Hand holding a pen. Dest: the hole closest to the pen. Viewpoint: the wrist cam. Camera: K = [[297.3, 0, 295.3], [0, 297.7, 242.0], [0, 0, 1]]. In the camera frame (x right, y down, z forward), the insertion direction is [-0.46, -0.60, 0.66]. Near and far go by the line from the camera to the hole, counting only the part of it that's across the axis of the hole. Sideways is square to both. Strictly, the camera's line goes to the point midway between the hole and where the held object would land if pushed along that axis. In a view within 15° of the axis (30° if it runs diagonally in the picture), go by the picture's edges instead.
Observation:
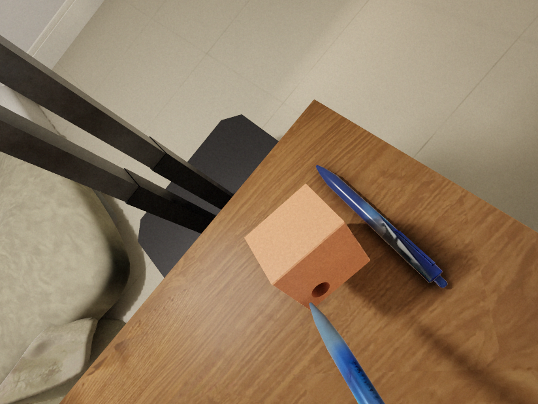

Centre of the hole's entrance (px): (320, 289)
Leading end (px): (310, 303)
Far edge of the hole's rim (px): (323, 294)
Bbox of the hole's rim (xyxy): [311, 282, 329, 297]
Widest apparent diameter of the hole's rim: 21 px
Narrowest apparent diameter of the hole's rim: 11 px
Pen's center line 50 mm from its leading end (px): (357, 380)
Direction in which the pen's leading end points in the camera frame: [-0.39, -0.55, 0.74]
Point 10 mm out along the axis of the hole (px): (329, 302)
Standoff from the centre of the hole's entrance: 2.7 mm
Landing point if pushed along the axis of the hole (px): (308, 300)
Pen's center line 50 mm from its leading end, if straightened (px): (362, 382)
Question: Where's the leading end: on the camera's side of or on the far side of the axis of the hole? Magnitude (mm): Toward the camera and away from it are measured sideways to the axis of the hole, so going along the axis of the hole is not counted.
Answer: Far side, 1.3 mm
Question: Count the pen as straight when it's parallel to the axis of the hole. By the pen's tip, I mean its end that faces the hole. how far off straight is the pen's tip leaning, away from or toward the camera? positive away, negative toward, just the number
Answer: +7°
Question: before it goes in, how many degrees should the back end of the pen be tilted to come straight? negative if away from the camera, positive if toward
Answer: -7°
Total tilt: 7°
